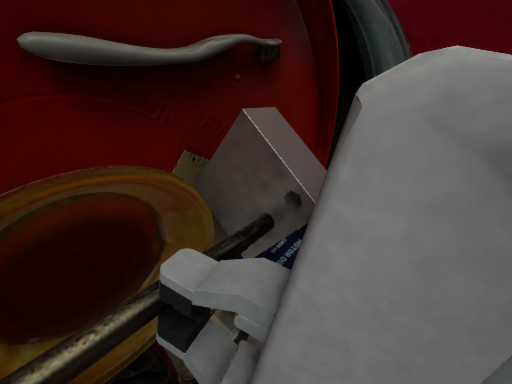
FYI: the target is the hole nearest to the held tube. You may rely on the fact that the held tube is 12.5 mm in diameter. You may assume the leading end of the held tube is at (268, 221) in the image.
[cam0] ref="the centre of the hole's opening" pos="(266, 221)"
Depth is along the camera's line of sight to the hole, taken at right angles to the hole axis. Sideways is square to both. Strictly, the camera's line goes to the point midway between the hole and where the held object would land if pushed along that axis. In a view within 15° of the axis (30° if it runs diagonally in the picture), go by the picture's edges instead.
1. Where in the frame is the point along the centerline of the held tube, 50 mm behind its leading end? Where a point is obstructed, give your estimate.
(211, 260)
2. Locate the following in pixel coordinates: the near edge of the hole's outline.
(272, 217)
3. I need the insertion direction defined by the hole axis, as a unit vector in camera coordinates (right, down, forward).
[0.62, -0.30, 0.72]
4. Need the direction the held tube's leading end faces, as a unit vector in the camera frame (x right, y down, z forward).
[0.63, -0.32, 0.71]
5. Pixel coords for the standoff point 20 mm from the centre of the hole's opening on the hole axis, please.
(248, 233)
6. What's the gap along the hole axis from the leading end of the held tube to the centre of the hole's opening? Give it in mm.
2.7 mm
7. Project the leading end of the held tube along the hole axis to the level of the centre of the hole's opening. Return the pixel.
(270, 220)
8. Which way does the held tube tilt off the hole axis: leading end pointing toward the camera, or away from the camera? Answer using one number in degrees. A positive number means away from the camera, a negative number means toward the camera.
-1
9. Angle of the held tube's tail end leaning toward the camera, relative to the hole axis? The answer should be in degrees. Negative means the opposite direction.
-1
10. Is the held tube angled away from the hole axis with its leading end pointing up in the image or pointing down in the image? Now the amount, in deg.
Up, 1°
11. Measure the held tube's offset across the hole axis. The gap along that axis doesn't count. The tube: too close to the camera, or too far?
Too close
